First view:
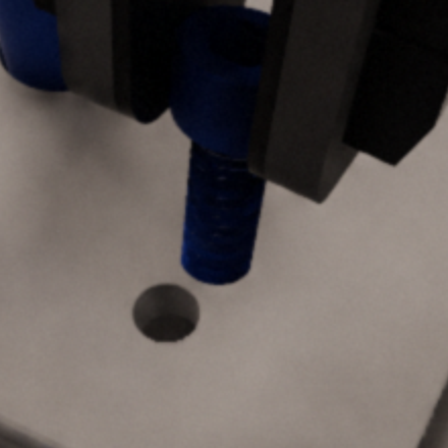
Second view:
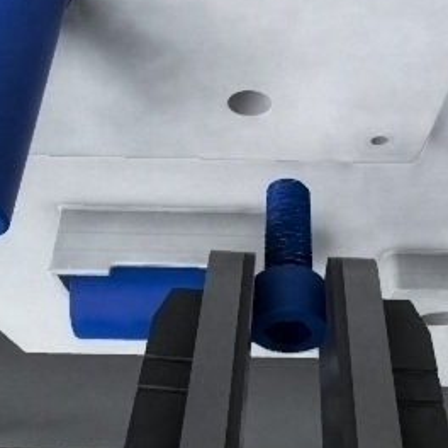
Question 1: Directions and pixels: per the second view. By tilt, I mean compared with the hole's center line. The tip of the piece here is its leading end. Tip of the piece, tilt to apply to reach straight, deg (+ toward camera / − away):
15°
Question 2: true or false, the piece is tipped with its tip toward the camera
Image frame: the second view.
false
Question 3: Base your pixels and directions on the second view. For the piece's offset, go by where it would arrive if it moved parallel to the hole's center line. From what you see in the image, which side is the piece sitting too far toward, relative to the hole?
The right
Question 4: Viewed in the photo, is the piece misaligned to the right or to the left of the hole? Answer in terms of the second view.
Right
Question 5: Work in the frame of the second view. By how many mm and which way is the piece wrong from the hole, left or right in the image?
7.5 mm right
